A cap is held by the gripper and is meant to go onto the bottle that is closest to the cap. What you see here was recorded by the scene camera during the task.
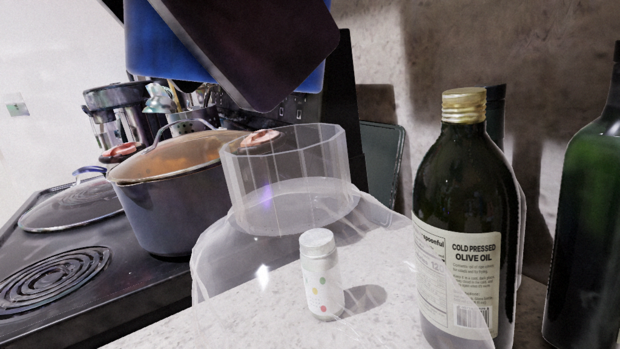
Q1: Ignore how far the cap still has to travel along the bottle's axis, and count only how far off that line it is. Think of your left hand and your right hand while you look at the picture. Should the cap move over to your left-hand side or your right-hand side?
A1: It should move over to the right-hand side.
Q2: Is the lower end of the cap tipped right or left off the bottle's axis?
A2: Left
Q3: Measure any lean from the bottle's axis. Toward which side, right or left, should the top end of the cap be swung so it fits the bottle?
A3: left
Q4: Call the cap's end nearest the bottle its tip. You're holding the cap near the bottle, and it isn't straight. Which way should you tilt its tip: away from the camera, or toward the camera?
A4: away
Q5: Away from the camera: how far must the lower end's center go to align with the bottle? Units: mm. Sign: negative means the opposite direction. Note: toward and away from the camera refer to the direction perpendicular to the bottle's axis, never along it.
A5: 14
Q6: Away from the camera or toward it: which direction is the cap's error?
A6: Toward the camera.
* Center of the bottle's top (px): (282, 137)
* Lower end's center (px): (230, 85)
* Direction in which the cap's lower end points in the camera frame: [-0.10, 0.96, 0.24]
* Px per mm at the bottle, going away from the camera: 0.7
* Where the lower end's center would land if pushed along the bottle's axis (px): (246, 155)
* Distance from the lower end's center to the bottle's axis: 17 mm
